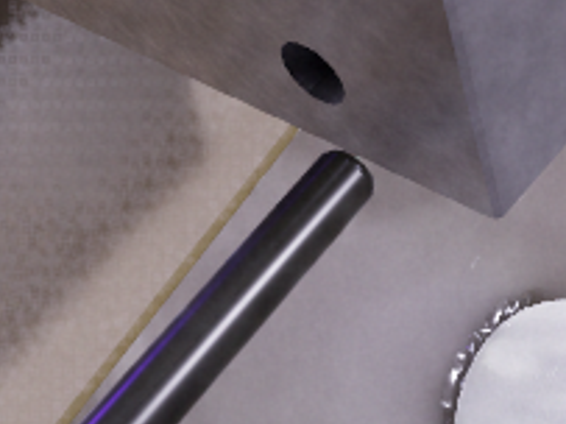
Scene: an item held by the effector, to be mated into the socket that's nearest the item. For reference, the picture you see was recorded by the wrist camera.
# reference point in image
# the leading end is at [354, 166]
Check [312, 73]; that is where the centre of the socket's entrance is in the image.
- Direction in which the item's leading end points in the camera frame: [0.64, -0.72, 0.26]
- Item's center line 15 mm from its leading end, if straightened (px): [213, 320]
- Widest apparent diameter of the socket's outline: 81 px
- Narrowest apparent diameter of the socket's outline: 36 px
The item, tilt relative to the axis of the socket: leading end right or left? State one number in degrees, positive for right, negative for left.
-1
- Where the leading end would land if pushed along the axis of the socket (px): [380, 138]
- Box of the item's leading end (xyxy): [328, 142, 381, 190]
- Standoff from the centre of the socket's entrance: 2.9 mm
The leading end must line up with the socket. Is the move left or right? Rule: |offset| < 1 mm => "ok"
Left
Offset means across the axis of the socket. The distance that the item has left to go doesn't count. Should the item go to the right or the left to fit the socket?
It should go to the left.
